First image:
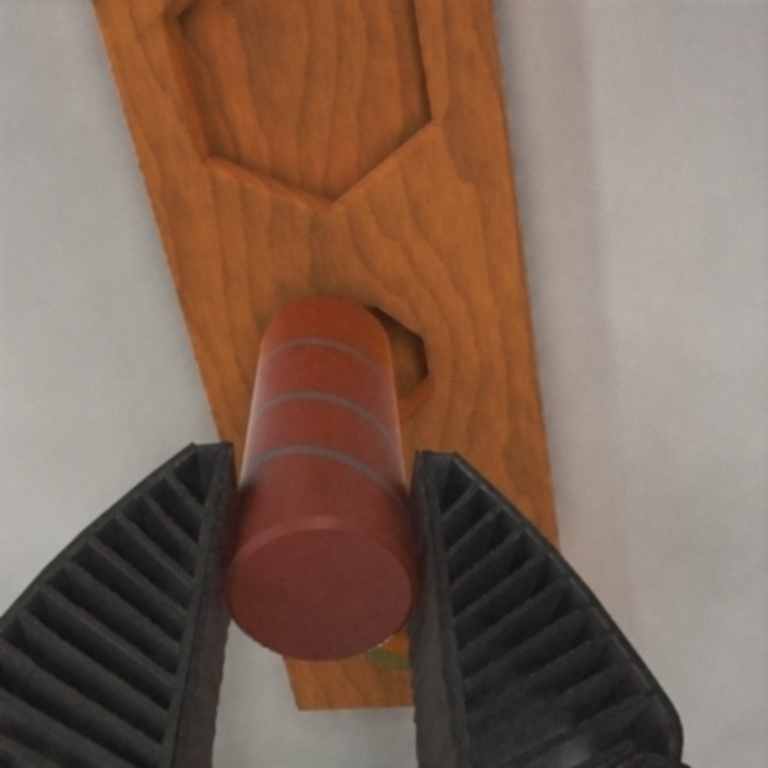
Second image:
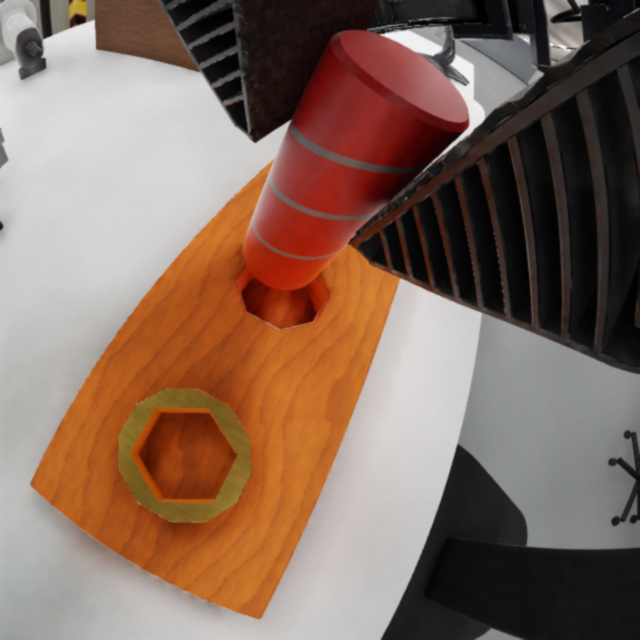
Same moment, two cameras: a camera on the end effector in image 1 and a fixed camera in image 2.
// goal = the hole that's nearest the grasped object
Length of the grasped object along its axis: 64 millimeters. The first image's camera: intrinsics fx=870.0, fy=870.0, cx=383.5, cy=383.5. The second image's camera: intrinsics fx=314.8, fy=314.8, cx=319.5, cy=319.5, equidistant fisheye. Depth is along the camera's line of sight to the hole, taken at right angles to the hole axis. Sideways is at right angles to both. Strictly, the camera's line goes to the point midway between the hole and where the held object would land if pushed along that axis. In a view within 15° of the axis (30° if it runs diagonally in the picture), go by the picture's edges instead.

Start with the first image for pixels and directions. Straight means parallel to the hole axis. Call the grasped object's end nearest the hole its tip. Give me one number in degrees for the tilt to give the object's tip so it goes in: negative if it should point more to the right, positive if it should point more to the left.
-12°
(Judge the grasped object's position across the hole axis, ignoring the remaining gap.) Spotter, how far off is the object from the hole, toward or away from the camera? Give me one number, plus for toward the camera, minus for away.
+2.9 mm
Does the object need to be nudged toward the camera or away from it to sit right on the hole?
Away from it
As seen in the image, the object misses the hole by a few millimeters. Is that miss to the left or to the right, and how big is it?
To the left, 7.9 mm
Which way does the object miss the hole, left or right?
left
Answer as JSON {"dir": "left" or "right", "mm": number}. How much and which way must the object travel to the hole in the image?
{"dir": "right", "mm": 7.9}
